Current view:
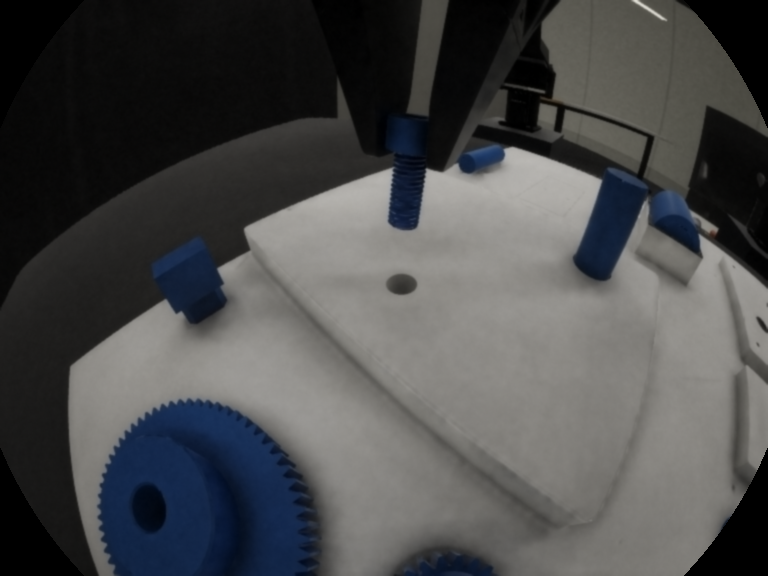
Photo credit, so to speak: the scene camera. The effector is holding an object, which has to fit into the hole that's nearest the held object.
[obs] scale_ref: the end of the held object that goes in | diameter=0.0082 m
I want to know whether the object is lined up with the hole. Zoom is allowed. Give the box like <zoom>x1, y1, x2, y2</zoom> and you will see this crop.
<zoom>310, 120, 560, 370</zoom>
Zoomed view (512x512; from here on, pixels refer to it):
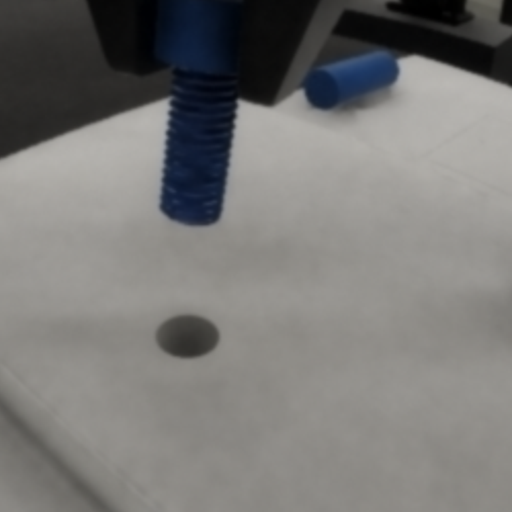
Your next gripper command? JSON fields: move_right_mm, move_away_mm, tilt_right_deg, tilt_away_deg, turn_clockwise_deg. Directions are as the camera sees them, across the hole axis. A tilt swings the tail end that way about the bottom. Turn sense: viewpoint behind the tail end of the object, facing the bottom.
{"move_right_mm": -0.4, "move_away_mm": -4.8, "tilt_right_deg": -6, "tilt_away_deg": -2, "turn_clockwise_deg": 0}
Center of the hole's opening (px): (187,335)
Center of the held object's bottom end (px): (190,212)
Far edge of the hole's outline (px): (187,314)
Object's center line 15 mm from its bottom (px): (203,102)
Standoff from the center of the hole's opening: 17 mm
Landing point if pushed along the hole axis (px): (190,313)
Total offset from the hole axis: 5 mm
